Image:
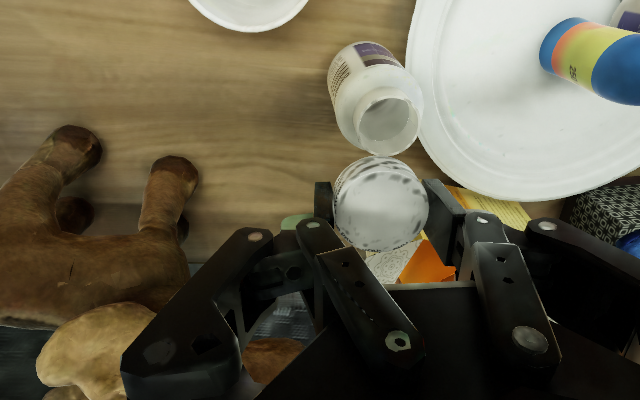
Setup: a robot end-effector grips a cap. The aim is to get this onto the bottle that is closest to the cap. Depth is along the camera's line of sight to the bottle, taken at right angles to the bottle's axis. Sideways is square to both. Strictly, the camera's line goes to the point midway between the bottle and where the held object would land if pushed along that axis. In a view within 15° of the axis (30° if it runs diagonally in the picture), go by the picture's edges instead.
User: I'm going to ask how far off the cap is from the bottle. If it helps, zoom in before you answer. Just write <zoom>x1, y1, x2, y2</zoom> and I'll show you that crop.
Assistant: <zoom>270, 70, 470, 270</zoom>
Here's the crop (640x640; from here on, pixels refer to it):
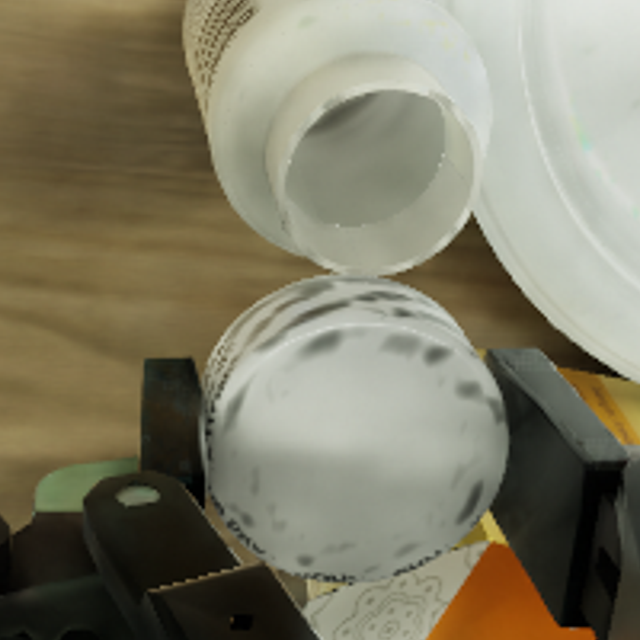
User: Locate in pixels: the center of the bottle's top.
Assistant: [379, 183]
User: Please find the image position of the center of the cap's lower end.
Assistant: [337, 401]
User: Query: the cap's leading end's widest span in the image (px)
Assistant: 279
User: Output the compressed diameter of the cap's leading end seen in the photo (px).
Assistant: 246
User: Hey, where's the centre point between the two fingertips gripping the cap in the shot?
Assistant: [334, 411]
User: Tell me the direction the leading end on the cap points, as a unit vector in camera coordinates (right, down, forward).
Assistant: [-0.02, -0.43, 0.90]
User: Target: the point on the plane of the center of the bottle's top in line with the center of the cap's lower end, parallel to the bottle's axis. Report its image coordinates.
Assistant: [305, 307]
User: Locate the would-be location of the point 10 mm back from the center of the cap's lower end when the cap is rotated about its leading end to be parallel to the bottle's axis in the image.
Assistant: [351, 442]
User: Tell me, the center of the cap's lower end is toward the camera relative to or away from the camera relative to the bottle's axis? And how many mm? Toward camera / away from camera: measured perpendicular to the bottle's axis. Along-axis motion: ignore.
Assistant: 14 mm away
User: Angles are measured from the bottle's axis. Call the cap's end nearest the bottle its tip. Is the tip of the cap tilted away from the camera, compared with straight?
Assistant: Yes
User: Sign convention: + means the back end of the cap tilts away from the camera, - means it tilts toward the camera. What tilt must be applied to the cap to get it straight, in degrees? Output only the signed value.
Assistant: +9
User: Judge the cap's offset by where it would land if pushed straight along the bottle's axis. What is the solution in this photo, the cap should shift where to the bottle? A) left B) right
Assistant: B
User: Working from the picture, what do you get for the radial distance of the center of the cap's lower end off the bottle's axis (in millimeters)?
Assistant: 23
